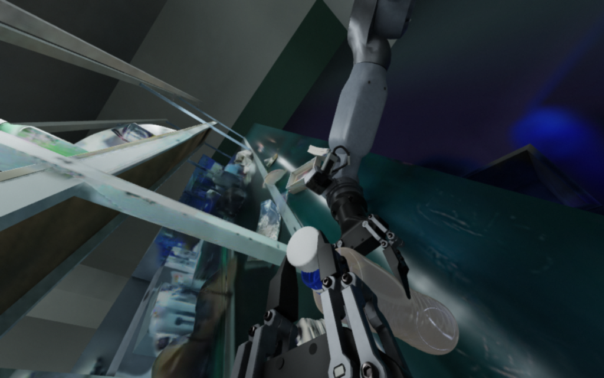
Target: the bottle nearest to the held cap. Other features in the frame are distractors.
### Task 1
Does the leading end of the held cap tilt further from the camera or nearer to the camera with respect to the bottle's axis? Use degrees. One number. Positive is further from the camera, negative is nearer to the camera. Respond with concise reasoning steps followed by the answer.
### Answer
Leading end at [312, 251]
10 mm back along its center line: [305, 247]
If it were straight, that would be at [303, 247]
The difference has a component of 1.3 px nearer to the camera
At about 0.64 px/mm, that's 1.3 / 0.64 = 2.0 mm
Its back end leans asin(2.0 / 10) = 12° that way, so its leading end points further from the camera
=> 12

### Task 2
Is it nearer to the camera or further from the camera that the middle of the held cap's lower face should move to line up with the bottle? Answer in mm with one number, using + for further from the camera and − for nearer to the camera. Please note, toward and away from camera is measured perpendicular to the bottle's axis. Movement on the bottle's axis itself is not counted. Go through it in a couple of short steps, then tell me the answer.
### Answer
Leading end at [312, 251], bottle at [311, 267]
Gap along the axis ≈ 8.5 mm
Pushed straight on, it lands at [318, 255]
Its miss has a component of 1.6 px nearer to the camera
Scale that way ≈ 0.68 px/mm
Offset = 1.6 / 0.68 = 2.4 mm
=> 2.4

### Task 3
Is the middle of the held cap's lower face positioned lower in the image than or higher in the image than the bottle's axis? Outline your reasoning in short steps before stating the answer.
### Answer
Leading end at [312, 251], bottle at [311, 267]
Gap along the axis ≈ 8.5 mm
Pushed straight on, it lands at [318, 255]
Its miss has a component of 14.5 px toward the top of the picture
Scale that way ≈ 1.14 px/mm
Offset = 14.5 / 1.14 = 12.7 mm
=> higher

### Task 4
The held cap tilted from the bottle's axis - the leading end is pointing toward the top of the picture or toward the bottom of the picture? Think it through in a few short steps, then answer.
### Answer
Leading end at [312, 251]
10 mm back along its center line: [305, 247]
If it were straight, that would be at [303, 247]
The difference has a component of 0.9 px toward the top of the picture
At about 1.18 px/mm, that's 0.9 / 1.18 = 0.8 mm
Its back end leans asin(0.8 / 10) = 5° that way, so its leading end points toward the bottom of the picture
=> down
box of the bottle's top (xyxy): [301, 252, 323, 285]
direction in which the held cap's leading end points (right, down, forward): [0.61, 0.56, 0.57]
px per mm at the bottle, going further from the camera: 0.7
